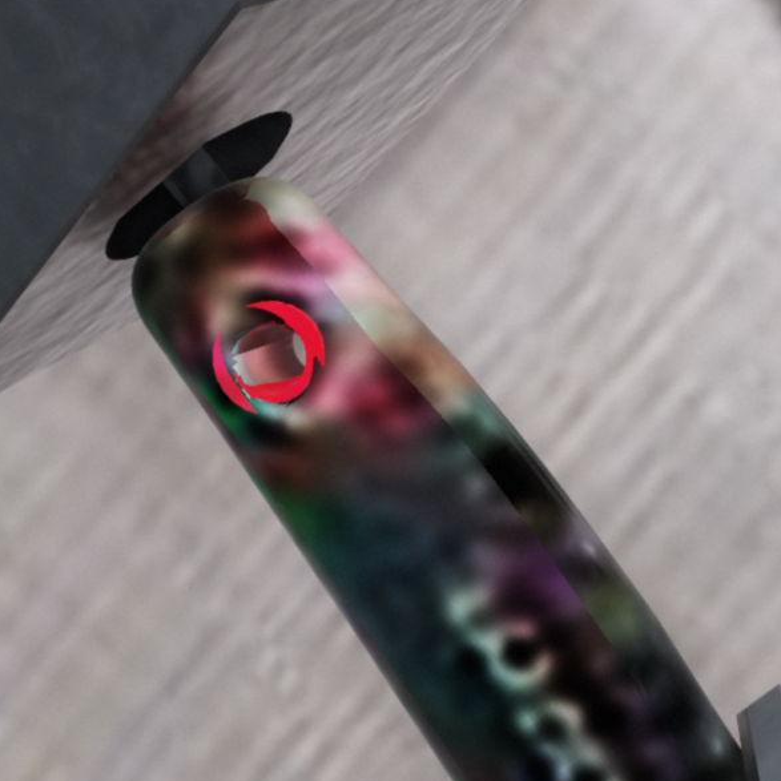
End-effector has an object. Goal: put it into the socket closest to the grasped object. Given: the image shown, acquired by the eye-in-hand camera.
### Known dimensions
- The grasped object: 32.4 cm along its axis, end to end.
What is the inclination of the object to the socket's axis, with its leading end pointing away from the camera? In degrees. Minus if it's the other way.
-3
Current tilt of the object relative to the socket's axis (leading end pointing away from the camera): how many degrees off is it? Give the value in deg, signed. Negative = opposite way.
-3
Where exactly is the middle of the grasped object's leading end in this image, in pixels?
[186, 215]
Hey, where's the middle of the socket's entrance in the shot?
[201, 187]
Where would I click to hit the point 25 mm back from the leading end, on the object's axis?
[315, 369]
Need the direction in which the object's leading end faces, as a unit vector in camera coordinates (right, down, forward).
[-0.64, -0.77, 0.02]
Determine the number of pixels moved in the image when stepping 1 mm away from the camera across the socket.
1.9
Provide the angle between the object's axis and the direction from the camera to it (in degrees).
80
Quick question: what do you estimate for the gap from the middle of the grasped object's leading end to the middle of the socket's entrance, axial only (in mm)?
2
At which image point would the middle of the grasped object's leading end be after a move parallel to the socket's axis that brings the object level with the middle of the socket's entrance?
[177, 204]
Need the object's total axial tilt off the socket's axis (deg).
3
